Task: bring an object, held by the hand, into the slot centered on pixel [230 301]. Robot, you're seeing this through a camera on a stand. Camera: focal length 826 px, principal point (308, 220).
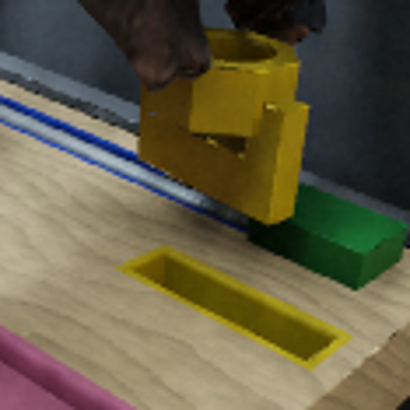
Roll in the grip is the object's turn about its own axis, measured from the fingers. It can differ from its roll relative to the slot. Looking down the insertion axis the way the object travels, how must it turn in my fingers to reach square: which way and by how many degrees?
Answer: Counterclockwise, 6 degrees
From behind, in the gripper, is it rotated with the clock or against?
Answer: with
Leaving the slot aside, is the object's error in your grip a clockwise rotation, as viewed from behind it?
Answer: Yes
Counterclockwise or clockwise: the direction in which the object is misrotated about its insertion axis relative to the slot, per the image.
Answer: clockwise
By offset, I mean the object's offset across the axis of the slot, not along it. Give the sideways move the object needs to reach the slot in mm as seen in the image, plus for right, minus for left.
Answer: +5.9 mm
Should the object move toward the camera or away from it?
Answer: toward
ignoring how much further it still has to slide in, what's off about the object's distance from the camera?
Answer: it's too far
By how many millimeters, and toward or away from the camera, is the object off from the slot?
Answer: 25.4 mm away from the camera.
